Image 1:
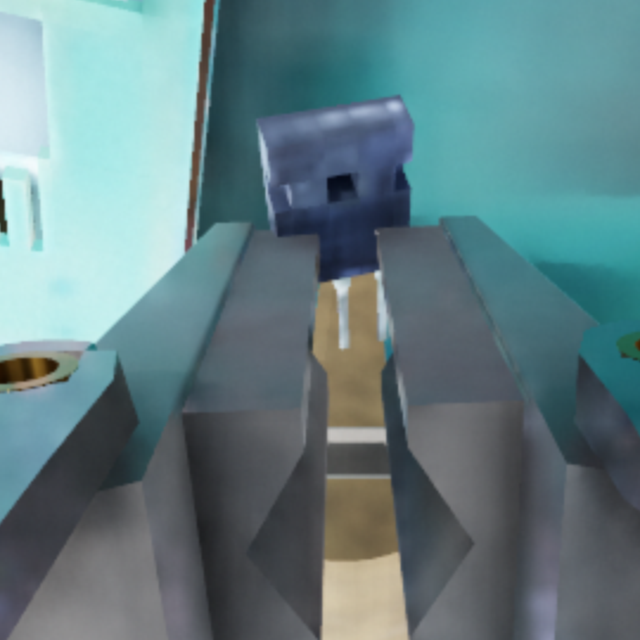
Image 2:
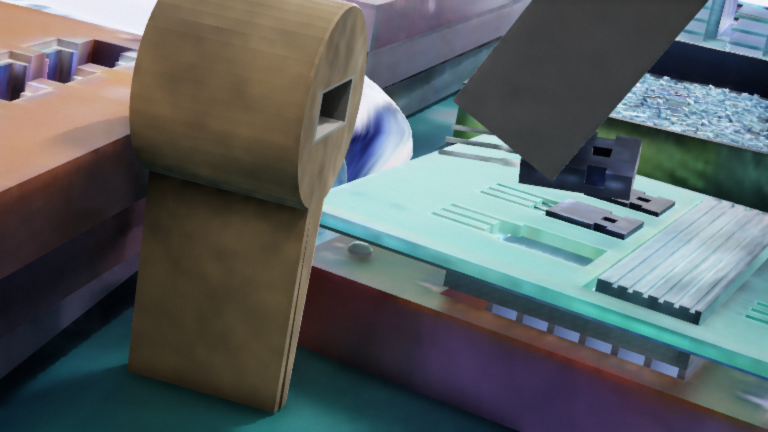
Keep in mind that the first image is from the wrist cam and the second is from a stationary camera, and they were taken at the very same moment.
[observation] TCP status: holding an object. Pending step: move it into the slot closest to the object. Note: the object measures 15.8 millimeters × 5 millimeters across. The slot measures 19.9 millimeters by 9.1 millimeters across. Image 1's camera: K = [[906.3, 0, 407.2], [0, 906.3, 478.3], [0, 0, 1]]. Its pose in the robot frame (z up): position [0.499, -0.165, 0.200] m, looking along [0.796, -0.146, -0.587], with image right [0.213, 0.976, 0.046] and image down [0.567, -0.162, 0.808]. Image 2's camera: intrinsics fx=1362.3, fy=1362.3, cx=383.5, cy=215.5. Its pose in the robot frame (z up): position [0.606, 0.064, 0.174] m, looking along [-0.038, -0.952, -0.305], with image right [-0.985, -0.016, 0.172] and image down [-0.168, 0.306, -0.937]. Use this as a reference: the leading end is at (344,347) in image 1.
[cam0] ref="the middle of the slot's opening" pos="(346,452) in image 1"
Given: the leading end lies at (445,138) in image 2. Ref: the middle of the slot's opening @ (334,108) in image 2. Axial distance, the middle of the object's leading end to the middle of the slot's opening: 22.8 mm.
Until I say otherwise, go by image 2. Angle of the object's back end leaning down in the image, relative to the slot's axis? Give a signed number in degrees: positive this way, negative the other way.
-4
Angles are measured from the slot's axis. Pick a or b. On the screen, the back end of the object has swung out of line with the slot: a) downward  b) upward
b
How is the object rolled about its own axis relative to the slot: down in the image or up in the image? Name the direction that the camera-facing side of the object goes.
down
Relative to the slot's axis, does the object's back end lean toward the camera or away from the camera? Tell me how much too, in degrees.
1° toward
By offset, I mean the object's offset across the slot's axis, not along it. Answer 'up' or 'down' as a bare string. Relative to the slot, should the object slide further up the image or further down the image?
up
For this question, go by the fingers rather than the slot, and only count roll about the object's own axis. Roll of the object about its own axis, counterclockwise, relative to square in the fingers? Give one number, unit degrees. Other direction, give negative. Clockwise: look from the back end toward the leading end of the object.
13
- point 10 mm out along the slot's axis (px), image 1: (344,411)
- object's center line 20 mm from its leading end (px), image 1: (340,239)
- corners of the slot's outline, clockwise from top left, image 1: (284,429), (408,429), (409,474), (281,475)
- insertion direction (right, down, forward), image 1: [-0.03, 0.59, 0.81]
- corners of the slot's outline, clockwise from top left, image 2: (323,93), (352,78), (344,121), (315,140)
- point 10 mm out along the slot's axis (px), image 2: (383,119)
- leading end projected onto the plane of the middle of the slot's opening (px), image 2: (333,112)
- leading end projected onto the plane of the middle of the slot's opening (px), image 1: (348,448)
